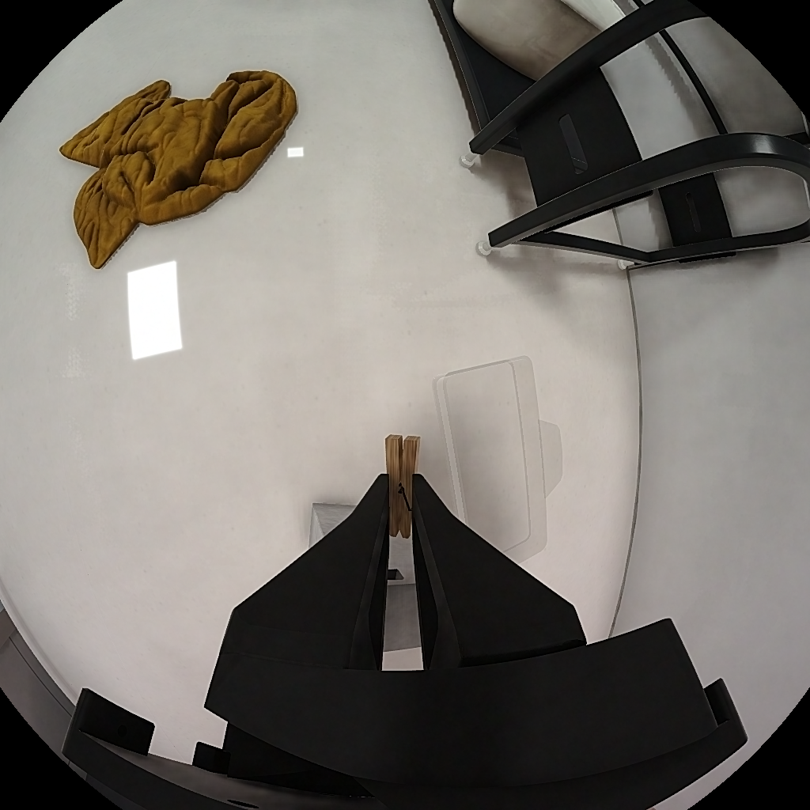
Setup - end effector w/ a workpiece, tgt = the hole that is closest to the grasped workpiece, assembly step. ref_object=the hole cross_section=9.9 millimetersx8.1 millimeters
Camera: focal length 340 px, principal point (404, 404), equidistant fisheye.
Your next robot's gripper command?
Swing the workpiece's tail end 7° right and 7° away from the camera, pivoting on its leading end. Twist it 33° counterclockwise, as seen from its tail end. Move the workpiece 1.9 mm left and 1.8 mm towards the camera. Then push it straight in.
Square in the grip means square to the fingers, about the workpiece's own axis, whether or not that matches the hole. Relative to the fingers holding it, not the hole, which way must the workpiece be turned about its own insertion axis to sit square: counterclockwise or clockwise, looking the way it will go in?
Counterclockwise
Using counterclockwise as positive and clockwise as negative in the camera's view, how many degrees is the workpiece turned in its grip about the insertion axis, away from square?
-13°
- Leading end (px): (401, 533)
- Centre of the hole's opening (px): (389, 574)
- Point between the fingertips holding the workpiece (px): (400, 487)
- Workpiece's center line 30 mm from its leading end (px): (402, 456)
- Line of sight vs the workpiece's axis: 60°
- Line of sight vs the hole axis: 60°
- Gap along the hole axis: 17.4 mm
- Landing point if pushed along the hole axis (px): (394, 573)
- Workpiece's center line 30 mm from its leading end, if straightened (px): (414, 454)
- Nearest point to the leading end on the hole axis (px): (395, 534)
